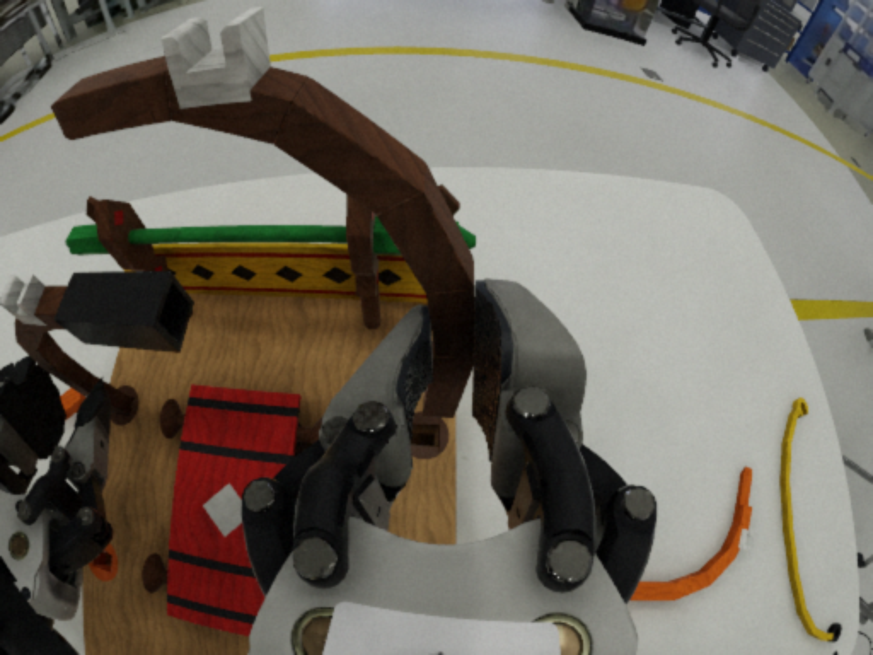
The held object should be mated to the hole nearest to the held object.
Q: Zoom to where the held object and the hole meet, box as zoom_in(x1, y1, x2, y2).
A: zoom_in(320, 310, 500, 490)
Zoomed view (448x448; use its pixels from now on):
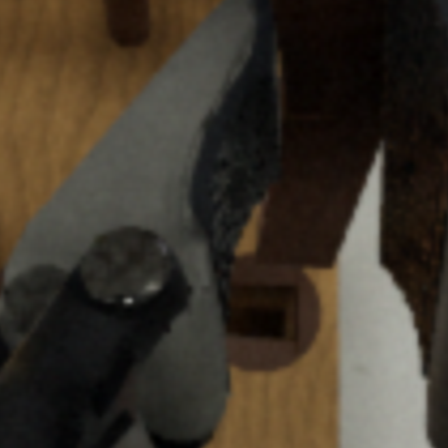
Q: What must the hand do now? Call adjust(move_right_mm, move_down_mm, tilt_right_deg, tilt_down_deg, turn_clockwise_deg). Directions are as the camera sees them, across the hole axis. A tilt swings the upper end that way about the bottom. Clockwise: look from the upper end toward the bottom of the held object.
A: adjust(-4.7, 6.5, 0, 5, -1)
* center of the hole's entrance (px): (259, 311)
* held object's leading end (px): (293, 246)
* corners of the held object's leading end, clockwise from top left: (260, 222), (328, 226), (327, 271), (258, 267)
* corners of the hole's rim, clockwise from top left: (225, 284), (295, 287), (294, 338), (223, 336)
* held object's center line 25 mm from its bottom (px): (306, 197)
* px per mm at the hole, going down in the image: 4.3
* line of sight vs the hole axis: 12°
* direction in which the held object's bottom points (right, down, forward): [-0.09, 0.52, 0.85]
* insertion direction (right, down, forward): [-0.09, 0.45, 0.89]
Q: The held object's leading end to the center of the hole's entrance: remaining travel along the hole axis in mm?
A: Can't tell exactly when looking along the axis: about 11 to 35 mm. A look from the side would help.
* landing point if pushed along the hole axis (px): (280, 284)
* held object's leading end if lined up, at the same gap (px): (269, 278)
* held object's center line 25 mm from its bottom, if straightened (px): (306, 209)
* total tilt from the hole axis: 5°
